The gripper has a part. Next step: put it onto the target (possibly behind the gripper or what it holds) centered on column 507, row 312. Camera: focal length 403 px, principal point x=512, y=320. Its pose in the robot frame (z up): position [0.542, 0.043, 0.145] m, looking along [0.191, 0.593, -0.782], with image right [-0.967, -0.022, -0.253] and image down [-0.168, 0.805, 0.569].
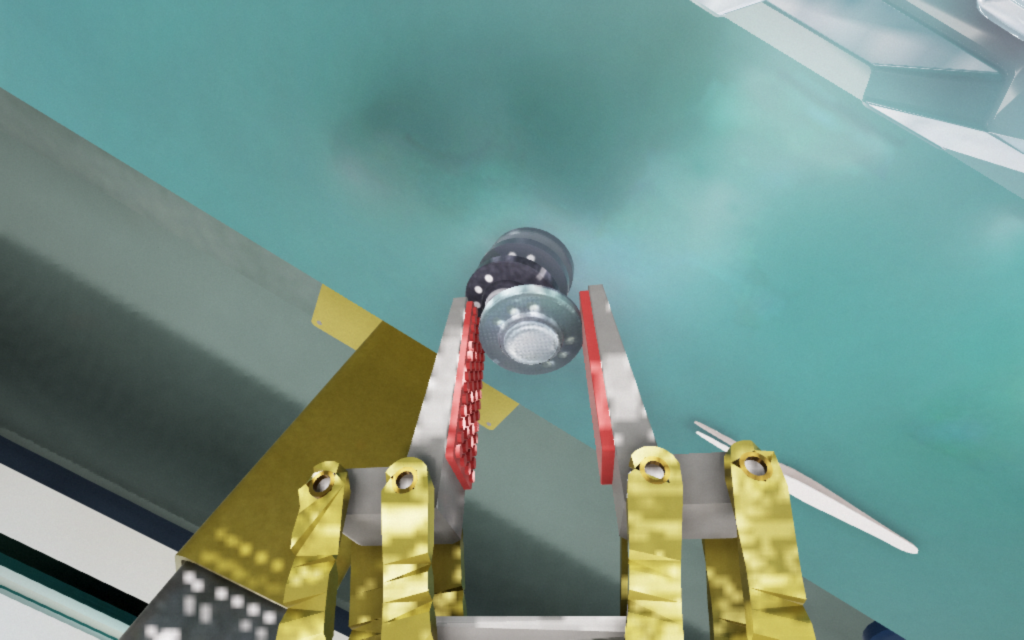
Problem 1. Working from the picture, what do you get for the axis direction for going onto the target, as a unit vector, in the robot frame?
[0.00, 0.00, -1.00]
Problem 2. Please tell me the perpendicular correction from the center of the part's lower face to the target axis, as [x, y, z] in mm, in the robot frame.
[9.6, -2.1, 0.0]
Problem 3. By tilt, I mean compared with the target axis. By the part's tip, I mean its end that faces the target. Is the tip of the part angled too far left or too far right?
Too far left
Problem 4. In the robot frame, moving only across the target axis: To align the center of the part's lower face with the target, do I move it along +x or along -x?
+x
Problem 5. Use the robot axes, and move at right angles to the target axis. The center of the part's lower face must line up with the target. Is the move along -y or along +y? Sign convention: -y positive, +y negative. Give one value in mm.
+2.1
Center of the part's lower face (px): x=531, y=327
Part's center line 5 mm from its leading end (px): x=530, y=336
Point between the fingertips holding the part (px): x=530, y=319
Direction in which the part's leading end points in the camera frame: [0.06, -0.59, 0.80]
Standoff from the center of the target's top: 3.9 mm
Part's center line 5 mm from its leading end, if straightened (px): x=527, y=336
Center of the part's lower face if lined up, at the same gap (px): x=504, y=318
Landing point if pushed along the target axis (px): x=533, y=321
